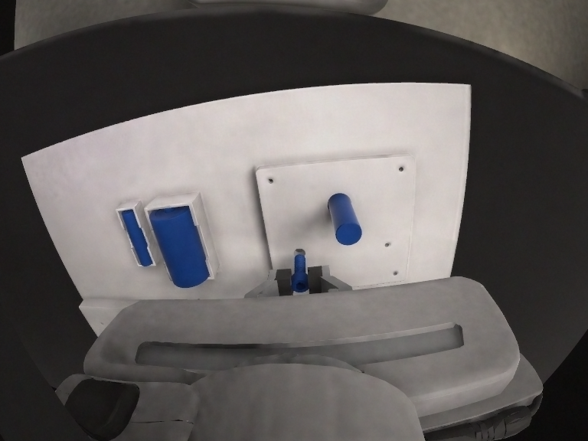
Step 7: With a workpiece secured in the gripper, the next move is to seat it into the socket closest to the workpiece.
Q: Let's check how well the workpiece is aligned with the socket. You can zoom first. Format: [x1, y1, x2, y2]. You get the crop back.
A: [240, 220, 340, 320]
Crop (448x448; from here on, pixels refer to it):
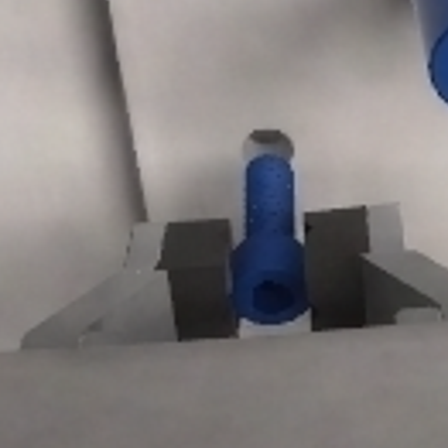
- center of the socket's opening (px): [267, 151]
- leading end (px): [269, 172]
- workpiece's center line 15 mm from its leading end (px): [270, 237]
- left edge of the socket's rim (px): [241, 151]
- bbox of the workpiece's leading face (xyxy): [244, 154, 293, 190]
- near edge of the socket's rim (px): [267, 129]
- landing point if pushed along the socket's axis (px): [268, 134]
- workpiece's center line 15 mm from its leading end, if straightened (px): [269, 228]
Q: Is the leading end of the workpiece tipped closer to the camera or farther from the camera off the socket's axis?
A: closer
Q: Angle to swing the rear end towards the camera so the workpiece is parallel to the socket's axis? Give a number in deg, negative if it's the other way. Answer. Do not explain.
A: 7
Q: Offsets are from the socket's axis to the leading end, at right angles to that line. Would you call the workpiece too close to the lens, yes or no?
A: Yes
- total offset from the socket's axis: 0.0035 m
